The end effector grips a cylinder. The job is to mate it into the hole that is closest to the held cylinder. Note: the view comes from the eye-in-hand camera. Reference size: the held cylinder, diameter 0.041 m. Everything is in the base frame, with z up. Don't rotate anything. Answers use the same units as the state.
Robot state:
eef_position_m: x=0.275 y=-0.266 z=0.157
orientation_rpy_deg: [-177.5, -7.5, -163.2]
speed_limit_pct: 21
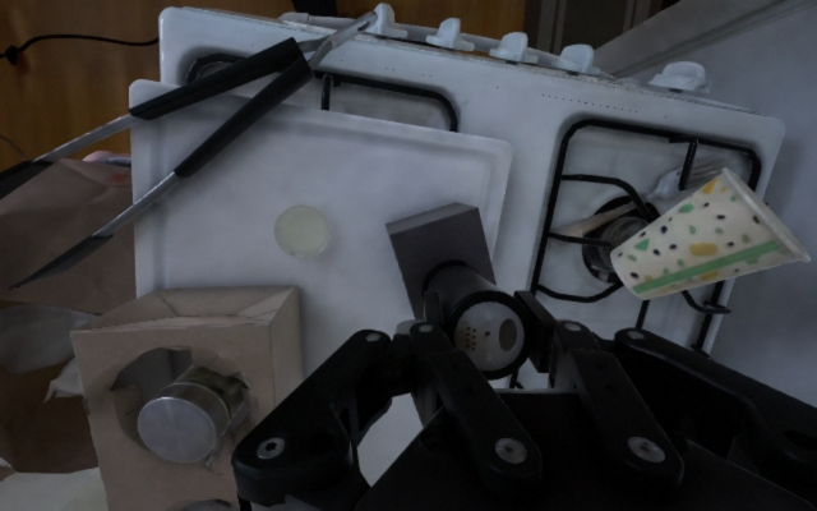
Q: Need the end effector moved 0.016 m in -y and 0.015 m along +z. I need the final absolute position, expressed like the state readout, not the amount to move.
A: x=0.275 y=-0.282 z=0.172

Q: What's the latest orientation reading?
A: [-177.5, -7.5, -163.2]
